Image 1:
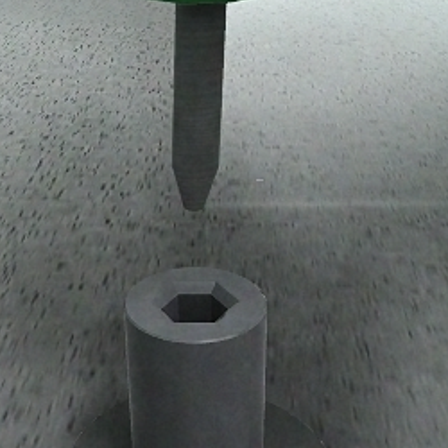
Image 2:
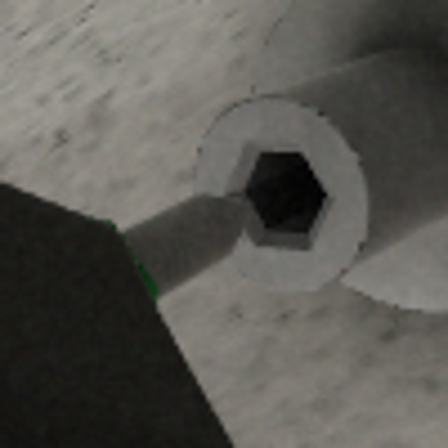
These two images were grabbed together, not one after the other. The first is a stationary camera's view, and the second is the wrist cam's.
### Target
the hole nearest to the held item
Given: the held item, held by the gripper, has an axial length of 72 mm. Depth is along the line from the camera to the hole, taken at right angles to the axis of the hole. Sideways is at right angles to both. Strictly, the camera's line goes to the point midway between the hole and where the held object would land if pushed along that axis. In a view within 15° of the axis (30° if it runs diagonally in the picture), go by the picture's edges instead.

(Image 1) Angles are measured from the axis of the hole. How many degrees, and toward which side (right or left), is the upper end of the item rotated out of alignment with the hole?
3° to the right

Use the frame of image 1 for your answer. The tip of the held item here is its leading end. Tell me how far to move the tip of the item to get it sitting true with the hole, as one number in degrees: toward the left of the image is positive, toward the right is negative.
-3°

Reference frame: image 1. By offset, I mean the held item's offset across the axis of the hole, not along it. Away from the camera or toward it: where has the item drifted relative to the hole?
Away from it

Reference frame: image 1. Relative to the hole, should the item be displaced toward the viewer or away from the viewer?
Toward the viewer

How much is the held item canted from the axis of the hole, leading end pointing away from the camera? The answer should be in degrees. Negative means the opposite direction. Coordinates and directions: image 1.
-4

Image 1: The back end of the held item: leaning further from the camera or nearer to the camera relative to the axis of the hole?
further
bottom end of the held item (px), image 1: x=193, y=208
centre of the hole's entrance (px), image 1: x=194, y=301
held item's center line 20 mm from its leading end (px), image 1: x=198, y=79
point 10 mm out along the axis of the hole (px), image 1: x=193, y=245
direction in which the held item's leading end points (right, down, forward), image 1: [0.05, 0.90, 0.42]
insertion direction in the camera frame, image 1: [0.10, 0.87, 0.48]
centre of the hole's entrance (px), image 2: x=278, y=195
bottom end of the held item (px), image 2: x=236, y=211
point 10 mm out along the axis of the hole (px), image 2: x=232, y=216
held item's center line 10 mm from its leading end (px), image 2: x=191, y=236
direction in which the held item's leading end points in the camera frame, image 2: [0.50, -0.14, 0.85]
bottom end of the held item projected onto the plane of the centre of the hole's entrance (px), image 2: x=303, y=181
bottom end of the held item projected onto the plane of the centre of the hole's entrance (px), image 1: x=195, y=289
